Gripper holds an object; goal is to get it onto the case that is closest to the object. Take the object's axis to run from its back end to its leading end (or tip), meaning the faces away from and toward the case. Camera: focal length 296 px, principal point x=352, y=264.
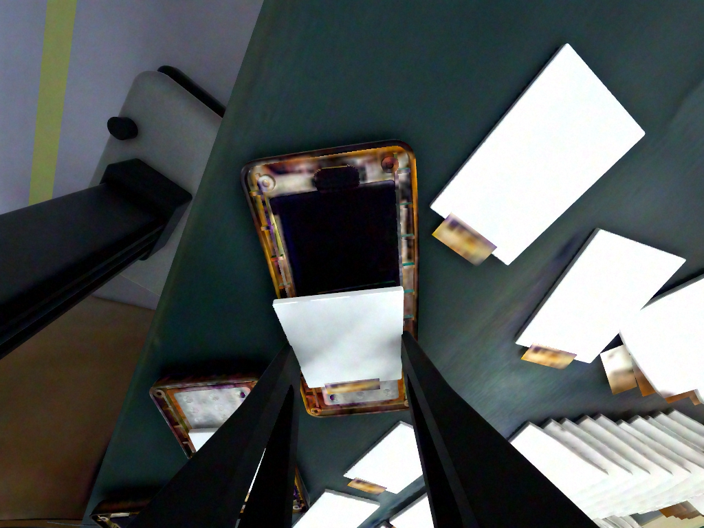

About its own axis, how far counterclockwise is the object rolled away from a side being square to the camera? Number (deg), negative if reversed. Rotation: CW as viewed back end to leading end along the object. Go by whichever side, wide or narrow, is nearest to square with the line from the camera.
5
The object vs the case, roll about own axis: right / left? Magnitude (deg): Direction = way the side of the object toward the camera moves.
right, 1 deg
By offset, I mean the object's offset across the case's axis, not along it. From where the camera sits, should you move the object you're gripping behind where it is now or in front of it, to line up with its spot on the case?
In front
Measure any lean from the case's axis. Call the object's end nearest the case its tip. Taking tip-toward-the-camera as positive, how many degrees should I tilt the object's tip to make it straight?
-15 degrees
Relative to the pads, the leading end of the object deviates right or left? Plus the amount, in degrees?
Can't tell exactly from this view: probably between 25 deg left and 11 deg right. A closer look or another angle would help.
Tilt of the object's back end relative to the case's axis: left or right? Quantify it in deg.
right, 1 deg
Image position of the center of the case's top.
x=349, y=313
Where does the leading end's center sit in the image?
x=347, y=342
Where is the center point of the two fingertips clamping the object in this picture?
x=348, y=345
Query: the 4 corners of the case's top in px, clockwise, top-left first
x=232, y=160, x=417, y=136, x=422, y=409, x=308, y=420
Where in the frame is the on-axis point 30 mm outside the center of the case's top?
x=351, y=373
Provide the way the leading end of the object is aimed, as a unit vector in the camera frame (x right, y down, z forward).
[-0.05, -0.67, 0.74]
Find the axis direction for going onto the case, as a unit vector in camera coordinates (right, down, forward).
[-0.02, -0.46, 0.89]
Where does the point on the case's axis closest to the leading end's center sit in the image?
x=350, y=328
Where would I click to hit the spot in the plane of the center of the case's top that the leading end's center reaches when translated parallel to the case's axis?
x=347, y=328
